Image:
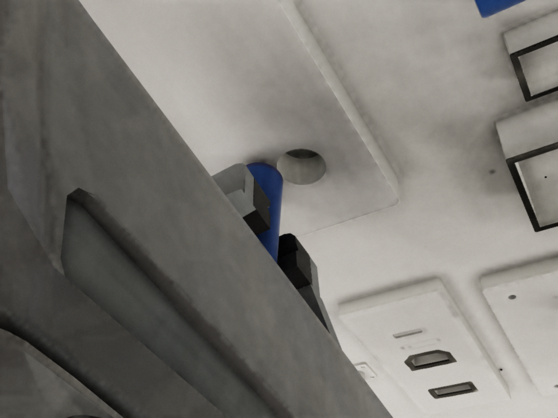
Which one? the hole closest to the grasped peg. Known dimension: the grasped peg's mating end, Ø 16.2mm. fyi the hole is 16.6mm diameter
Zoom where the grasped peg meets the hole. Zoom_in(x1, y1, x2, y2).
zoom_in(140, 60, 360, 280)
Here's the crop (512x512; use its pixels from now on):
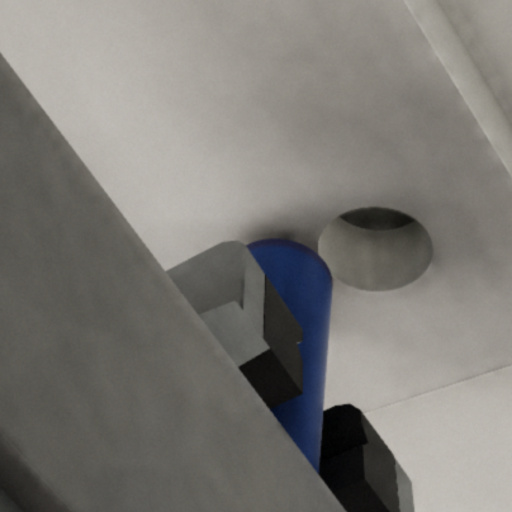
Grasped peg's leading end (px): [278, 281]
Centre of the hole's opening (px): [375, 251]
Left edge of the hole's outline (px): [318, 246]
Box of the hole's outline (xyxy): [319, 208, 432, 291]
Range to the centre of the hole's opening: 20.6 cm
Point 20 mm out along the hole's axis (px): [370, 350]
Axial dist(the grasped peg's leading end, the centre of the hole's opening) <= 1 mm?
No
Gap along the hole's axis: 4 mm
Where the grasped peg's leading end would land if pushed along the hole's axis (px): [280, 262]
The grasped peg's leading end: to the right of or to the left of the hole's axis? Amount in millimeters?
Left, 14 mm
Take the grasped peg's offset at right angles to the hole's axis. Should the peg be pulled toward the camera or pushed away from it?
pulled
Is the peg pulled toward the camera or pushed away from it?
pushed
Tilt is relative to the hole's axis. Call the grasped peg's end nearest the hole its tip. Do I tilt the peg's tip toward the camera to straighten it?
Yes.
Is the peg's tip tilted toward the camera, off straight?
No.
